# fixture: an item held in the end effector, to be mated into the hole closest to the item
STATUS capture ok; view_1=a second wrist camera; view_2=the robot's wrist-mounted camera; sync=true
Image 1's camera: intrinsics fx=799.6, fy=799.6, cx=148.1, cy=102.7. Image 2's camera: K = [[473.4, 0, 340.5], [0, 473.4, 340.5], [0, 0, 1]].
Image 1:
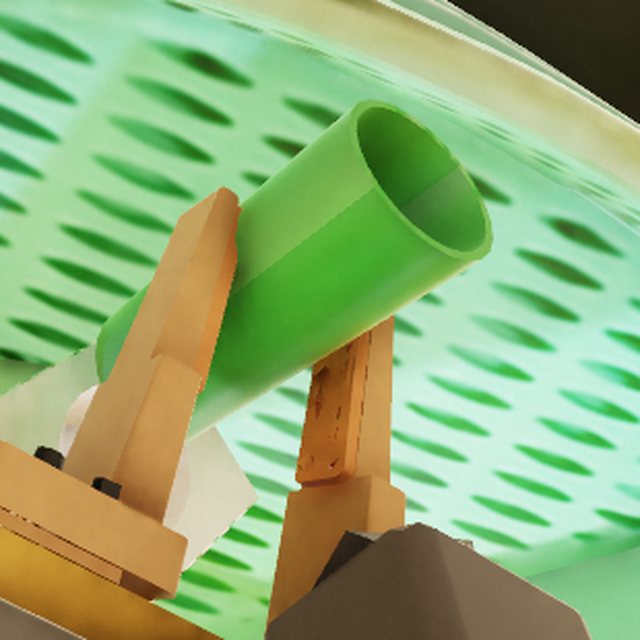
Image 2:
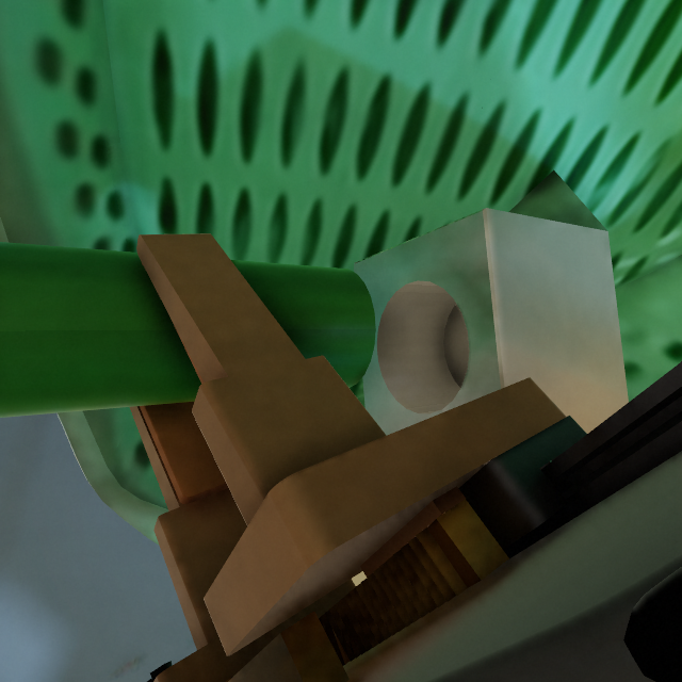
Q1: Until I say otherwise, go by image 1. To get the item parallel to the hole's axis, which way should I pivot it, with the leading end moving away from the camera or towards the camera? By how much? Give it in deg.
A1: Away, 1 degree
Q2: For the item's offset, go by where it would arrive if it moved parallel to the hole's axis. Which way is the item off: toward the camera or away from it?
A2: Away from the camera, 6.1 mm.
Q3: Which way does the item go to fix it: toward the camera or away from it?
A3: Toward the camera, 6.1 mm.
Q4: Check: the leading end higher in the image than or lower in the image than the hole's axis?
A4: Higher
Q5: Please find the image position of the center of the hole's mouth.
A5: [127, 459]
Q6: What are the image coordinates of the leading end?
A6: [156, 371]
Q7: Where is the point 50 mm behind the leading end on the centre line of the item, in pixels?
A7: [313, 255]
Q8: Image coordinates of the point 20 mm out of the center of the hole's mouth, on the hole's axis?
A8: [180, 426]
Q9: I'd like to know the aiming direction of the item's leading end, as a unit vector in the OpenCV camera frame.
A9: [-0.55, 0.60, 0.58]
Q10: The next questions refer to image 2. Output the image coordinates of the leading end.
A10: [339, 328]
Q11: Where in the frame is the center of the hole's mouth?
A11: [417, 347]
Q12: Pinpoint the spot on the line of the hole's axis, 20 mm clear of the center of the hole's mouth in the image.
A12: [351, 350]
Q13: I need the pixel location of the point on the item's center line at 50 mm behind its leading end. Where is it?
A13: [124, 329]
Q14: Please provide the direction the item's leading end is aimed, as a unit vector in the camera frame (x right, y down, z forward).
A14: [0.84, -0.02, 0.54]
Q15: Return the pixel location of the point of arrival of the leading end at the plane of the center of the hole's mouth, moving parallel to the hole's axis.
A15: [386, 328]
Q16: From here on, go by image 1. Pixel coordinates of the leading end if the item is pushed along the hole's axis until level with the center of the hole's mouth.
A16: [118, 398]
